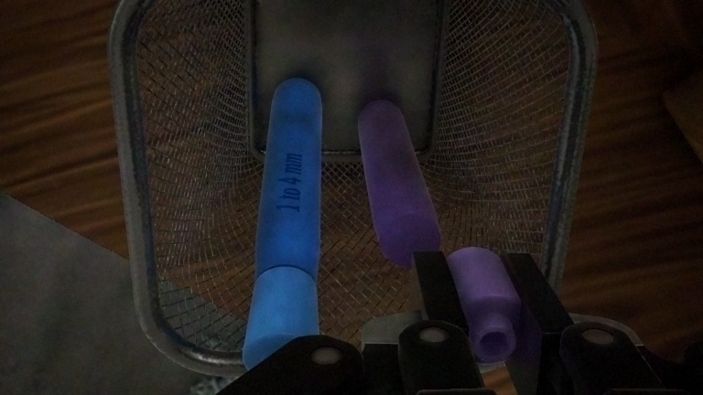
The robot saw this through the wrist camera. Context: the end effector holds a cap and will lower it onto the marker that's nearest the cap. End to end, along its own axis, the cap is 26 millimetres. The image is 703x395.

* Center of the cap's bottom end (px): (470, 275)
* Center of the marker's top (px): (410, 240)
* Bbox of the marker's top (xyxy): [379, 212, 441, 267]
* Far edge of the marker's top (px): (417, 266)
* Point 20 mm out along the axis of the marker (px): (419, 283)
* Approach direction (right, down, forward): [-0.03, -0.43, 0.90]
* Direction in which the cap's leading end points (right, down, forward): [-0.02, -0.44, 0.90]
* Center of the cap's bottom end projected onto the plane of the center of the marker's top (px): (458, 237)
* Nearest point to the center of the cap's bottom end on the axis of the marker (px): (418, 278)
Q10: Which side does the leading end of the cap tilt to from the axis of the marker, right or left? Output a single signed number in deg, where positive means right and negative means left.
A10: 0.4
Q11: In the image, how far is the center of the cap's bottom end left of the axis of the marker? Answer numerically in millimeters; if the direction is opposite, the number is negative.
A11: -12
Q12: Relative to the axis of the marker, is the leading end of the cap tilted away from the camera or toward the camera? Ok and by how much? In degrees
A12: 0.7° toward
